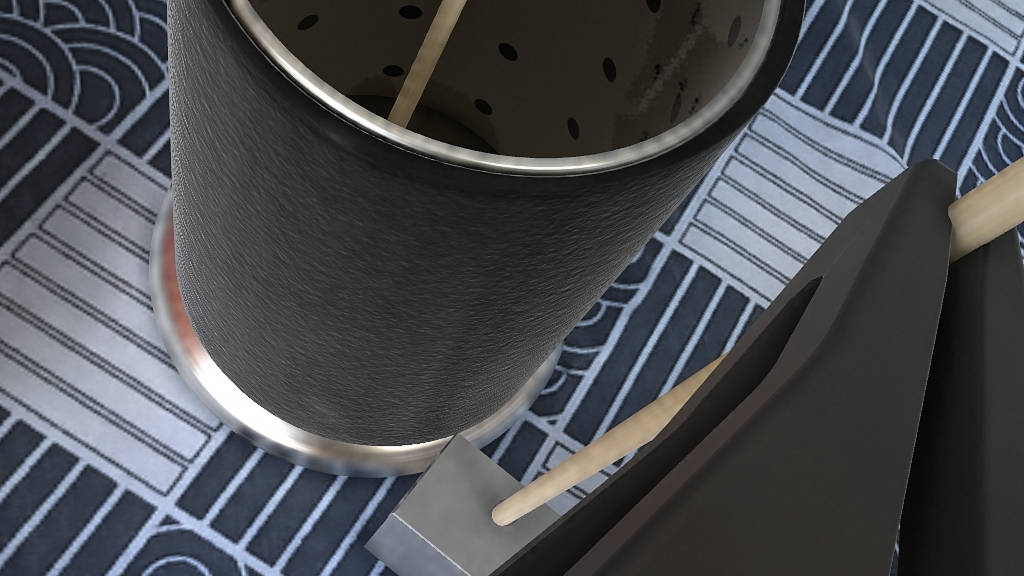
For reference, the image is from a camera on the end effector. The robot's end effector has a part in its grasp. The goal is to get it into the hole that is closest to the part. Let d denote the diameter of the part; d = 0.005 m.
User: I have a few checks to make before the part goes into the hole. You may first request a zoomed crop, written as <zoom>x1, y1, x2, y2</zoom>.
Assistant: <zoom>450, 450, 550, 550</zoom>
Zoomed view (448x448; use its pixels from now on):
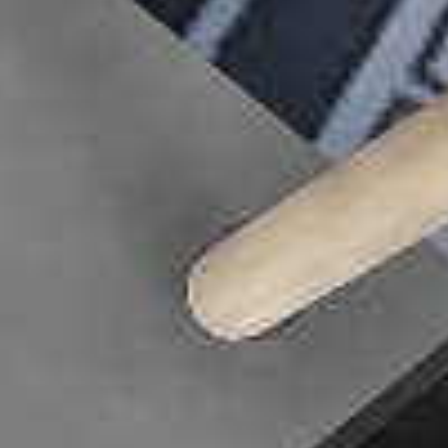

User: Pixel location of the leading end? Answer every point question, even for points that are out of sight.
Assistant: (231, 293)

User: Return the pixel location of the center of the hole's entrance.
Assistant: (251, 280)

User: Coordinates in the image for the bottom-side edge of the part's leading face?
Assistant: (230, 341)

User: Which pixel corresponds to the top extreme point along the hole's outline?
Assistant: (251, 219)

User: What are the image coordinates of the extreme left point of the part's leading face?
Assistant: (184, 291)

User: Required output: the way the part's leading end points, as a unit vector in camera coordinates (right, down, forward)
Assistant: [-0.24, 0.33, 0.91]

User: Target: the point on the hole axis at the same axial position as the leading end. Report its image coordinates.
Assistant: (262, 272)

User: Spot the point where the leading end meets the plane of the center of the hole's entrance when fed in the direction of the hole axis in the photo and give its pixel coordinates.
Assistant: (219, 301)

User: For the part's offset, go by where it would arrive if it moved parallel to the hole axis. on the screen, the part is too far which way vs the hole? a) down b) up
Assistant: a

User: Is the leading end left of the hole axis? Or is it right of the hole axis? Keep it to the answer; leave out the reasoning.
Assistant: left

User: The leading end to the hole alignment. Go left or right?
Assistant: right

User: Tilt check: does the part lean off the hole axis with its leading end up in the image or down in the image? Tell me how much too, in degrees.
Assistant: 2° up

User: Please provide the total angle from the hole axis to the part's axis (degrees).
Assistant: 2
